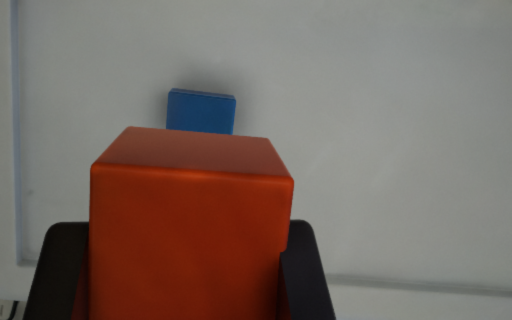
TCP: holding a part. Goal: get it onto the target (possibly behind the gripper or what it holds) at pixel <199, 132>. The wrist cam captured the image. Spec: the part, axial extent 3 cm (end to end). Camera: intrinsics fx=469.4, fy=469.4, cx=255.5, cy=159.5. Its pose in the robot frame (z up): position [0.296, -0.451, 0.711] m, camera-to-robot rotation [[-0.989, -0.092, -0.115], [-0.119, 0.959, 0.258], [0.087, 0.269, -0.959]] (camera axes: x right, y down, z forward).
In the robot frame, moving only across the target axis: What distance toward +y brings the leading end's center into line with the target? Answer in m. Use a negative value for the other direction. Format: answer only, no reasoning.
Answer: 0.0102

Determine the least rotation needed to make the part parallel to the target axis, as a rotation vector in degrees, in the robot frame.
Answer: [-1, 0, 0]

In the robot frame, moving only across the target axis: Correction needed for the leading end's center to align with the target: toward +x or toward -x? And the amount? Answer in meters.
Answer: 0.0013 m +x

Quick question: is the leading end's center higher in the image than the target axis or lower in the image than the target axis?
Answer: Higher

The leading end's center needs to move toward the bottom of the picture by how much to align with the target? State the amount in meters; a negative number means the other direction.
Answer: 0.0100

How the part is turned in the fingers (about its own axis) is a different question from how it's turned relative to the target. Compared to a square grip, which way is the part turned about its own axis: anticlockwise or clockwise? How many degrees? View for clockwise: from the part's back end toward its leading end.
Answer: 3.7° clockwise

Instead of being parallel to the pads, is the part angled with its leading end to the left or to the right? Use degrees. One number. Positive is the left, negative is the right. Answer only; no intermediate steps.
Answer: -2.6

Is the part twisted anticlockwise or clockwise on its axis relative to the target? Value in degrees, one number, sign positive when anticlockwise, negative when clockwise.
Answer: 0.6

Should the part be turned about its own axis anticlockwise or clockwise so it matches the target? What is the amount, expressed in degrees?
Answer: 0.6° clockwise

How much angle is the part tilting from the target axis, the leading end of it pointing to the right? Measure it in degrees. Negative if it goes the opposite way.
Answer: -0.6

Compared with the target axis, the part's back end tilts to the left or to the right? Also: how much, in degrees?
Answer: 0.6° right

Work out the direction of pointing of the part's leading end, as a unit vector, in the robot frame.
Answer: [0.01, 0.02, -1.00]

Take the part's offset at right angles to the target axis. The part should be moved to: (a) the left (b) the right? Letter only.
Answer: a

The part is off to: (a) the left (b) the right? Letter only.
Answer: b

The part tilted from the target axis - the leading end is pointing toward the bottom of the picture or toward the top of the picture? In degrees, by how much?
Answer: 1.3° down

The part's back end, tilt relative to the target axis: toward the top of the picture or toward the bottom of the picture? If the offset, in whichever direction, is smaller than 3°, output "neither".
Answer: neither
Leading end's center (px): [193, 200]
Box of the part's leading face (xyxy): [119, 124, 270, 268]
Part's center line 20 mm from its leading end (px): [190, 240]
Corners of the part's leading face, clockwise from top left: [125, 124], [270, 137], [255, 268], [119, 261]
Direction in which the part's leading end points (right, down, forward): [-0.10, -0.25, 0.96]
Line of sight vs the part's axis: 19.3°
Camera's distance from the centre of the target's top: 21.1 cm
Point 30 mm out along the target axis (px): [197, 148]

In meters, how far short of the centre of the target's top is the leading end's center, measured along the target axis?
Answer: Can't tell exactly when looking along the axis: roughly 0.0980 to 0.1200 m. A side view would settle it.
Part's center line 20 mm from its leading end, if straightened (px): [189, 242]
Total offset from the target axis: 0.0103 m
